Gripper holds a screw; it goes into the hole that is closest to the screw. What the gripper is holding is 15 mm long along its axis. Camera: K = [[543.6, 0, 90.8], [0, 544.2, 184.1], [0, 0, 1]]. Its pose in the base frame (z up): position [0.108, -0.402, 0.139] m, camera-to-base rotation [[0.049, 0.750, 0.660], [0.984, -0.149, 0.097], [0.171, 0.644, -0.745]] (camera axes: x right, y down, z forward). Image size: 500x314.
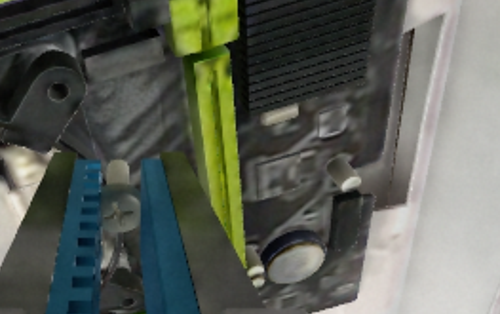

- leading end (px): x=118, y=167
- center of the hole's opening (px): x=58, y=92
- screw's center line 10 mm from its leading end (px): x=118, y=197
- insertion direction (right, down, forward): [-0.17, -0.64, 0.75]
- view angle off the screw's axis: 29 degrees
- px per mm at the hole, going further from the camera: 4.1
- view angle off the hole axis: 32 degrees
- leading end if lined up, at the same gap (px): x=76, y=162
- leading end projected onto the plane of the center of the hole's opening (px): x=94, y=97

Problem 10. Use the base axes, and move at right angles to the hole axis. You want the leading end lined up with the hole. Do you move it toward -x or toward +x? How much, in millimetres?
3 mm -x

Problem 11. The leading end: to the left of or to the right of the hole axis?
right

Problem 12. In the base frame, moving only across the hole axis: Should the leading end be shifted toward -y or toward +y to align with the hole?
-y

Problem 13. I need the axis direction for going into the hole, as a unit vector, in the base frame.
[0.00, 0.00, -1.00]

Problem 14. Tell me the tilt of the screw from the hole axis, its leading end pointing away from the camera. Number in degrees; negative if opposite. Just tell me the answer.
13

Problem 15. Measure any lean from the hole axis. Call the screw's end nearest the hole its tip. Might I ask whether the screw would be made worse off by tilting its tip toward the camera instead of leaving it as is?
No

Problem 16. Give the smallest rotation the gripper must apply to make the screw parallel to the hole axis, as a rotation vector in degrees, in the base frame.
[-11, 11, 0]

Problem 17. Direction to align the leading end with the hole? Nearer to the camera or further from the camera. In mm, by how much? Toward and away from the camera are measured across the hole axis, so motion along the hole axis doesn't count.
4 mm nearer

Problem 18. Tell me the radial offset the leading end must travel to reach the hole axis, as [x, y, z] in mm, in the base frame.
[-2.6, -7.5, 0.0]

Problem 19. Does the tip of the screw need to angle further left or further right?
Further left

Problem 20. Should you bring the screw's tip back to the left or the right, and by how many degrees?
The left, 9°
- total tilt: 16 degrees
